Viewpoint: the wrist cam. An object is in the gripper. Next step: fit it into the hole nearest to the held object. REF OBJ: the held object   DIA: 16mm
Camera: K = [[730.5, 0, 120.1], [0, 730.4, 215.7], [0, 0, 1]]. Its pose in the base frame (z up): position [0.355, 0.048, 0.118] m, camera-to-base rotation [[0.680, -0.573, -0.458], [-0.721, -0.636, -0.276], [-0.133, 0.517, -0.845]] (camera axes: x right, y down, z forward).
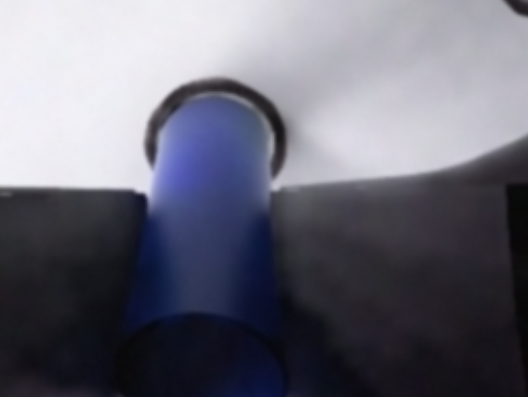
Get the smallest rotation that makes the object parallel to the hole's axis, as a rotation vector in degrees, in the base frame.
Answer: [0, 0, 0]
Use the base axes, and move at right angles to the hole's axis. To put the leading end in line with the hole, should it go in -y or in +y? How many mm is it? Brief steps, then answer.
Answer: Move right ≈ 0.2 mm, along [0.70, -0.72, 0.00]
Move away from the camera ≈ 2.1 mm, along [-0.72, -0.70, 0.00]
y: 0.2 × -0.72 + 2.1 × -0.7 = -1.6 mm
Answer: 1.6 mm -y
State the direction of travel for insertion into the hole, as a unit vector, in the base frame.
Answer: [0.00, 0.00, -1.00]
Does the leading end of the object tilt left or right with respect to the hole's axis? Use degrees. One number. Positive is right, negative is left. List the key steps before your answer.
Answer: Leading end at [213, 144]
30 mm back along its center line: [207, 259]
If it were straight, that would be at [206, 259]
The difference has a component of 0.4 px right
At about 8.81 px/mm, that's 0.4 / 8.81 = 0.0 mm
Its tail end leans asin(0.0 / 30) = 0° that way
Answer: 0
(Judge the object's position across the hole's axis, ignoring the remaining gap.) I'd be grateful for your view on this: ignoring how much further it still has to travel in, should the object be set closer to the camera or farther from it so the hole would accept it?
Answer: farther
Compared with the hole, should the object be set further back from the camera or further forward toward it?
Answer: Further back
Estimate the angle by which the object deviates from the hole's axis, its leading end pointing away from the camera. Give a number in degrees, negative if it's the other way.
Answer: 0
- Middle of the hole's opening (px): [214, 147]
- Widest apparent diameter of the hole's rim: 118 px
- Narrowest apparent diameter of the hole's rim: 105 px
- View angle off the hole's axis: 26°
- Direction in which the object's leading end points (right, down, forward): [0.13, -0.52, 0.84]
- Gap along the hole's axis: 3.7 mm
